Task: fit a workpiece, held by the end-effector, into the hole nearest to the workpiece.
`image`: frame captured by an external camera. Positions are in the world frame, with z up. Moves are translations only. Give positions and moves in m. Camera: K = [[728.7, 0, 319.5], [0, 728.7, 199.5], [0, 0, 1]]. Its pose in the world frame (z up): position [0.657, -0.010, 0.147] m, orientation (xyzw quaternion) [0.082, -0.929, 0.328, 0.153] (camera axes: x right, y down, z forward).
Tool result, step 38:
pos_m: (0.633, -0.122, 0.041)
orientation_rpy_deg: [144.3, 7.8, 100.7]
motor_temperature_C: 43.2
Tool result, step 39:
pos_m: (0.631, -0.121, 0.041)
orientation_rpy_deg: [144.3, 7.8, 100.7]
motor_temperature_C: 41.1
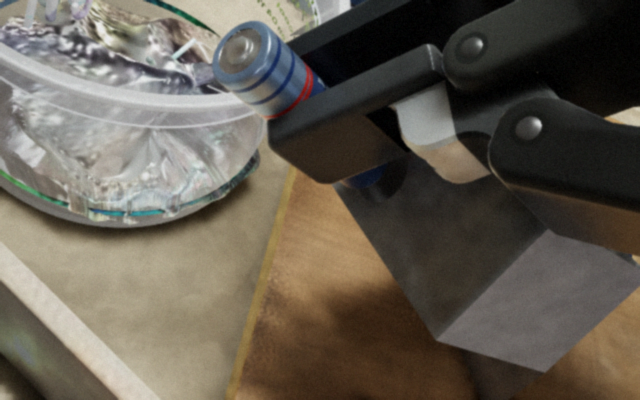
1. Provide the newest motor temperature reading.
41.1 C
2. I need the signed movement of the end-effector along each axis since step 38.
(-0.002, 0.001, 0.000)
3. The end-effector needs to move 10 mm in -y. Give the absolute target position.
(0.631, -0.131, 0.041)
